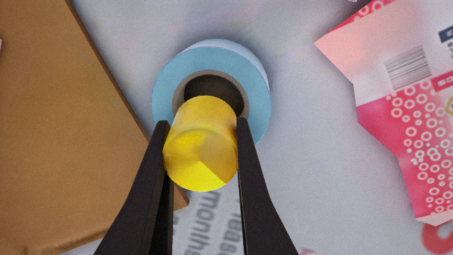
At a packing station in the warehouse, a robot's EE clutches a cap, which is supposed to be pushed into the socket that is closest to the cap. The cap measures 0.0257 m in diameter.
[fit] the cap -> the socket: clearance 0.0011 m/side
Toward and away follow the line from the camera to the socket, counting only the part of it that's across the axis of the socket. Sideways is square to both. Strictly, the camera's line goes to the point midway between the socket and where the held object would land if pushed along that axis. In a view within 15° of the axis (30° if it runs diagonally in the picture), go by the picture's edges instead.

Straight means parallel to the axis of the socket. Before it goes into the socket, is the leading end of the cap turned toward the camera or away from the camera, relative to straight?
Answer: toward
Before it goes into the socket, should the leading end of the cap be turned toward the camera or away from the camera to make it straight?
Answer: away
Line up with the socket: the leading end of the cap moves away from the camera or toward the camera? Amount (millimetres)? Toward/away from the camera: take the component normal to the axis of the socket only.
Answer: 6.6 mm toward
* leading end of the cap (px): (206, 125)
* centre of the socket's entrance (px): (210, 108)
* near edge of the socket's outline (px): (222, 77)
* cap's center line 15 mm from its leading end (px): (203, 141)
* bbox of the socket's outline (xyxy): [176, 74, 244, 140]
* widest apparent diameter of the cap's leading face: 63 px
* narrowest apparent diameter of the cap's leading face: 57 px
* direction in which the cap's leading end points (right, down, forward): [0.01, -0.41, 0.91]
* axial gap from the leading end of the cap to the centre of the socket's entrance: 2.6 mm
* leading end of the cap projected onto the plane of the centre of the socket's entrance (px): (206, 123)
